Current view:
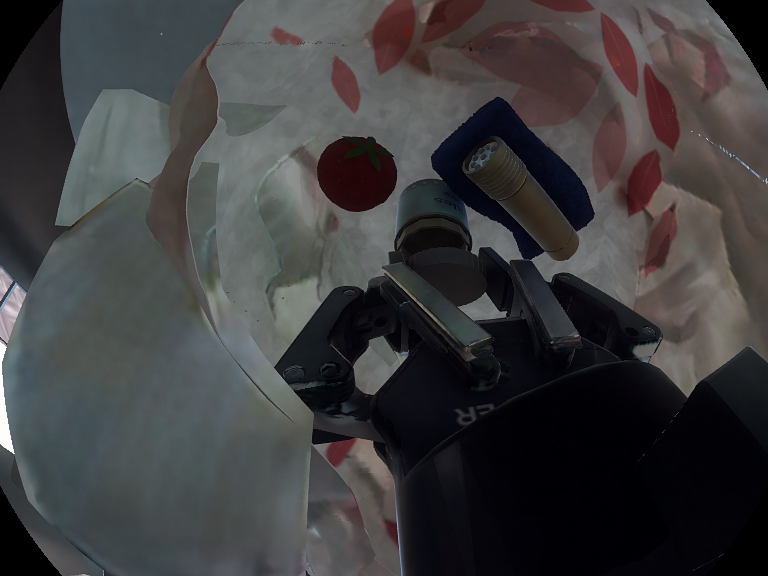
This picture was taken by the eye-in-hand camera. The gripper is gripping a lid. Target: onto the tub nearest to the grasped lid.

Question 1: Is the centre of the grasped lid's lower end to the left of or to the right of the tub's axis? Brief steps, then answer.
Leading end at (443, 273), tub at (433, 255)
Gap along the axis ≈ 9.1 mm
Pushed straight on, it lands at (442, 262)
Its miss has a component of 8.1 px to the right
Scale that way ≈ 1.72 px/mm
Offset = 8.1 / 1.72 = 4.7 mm
Answer: Right

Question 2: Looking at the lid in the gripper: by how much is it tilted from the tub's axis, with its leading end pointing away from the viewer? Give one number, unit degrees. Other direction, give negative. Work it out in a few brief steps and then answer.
If it were straight, the lid would be seen about 47° from end-on
It's seen about 57° from end-on
Its rear end leans 57 - 47 = 10° away from the viewer, so its leading end points toward the viewer
Answer: -10

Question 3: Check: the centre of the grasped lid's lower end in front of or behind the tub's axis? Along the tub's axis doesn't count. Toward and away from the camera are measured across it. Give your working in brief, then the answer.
Leading end at (443, 273), tub at (433, 255)
Gap along the axis ≈ 9.1 mm
Pushed straight on, it lands at (442, 262)
Its miss has a component of 7.5 px away from the viewer
Scale that way ≈ 1.25 px/mm
Offset = 7.5 / 1.25 = 6.0 mm
Answer: Behind

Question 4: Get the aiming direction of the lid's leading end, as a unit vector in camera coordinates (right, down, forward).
[0.08, -0.86, 0.50]

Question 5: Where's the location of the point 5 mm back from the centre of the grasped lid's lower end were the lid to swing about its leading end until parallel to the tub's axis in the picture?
(443, 280)

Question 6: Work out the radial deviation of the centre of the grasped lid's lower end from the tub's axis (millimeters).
7.6 mm
